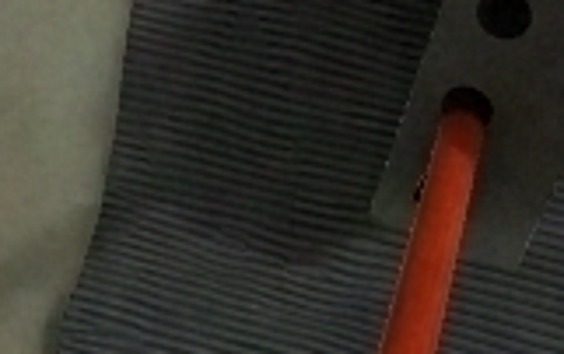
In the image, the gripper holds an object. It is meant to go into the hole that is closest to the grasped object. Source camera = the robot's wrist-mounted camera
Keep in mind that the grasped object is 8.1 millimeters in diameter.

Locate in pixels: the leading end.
(462, 125)
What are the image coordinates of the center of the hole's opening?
(466, 109)
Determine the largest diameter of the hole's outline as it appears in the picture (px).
53 px
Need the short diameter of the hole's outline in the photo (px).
44 px
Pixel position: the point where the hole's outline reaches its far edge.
(458, 129)
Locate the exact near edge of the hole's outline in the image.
(475, 88)
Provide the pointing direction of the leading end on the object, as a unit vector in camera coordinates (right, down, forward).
[0.14, -0.57, 0.81]
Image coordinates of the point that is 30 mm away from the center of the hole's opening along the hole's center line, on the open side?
(426, 205)
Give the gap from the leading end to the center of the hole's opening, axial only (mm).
1.5 mm
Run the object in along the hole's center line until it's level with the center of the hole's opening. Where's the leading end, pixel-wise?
(464, 121)
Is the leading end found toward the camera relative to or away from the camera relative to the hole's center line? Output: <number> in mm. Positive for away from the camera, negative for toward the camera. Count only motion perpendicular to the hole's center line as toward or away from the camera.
2.7
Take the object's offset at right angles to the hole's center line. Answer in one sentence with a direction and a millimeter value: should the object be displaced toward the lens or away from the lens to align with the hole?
It should be displaced 2.7 mm toward the lens.
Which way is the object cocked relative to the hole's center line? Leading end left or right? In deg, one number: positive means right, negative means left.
-5
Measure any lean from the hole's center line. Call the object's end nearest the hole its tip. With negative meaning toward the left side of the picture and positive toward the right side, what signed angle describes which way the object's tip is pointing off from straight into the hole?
-5°
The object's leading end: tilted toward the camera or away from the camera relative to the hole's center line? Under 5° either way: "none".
none
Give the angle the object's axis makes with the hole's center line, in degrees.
5°
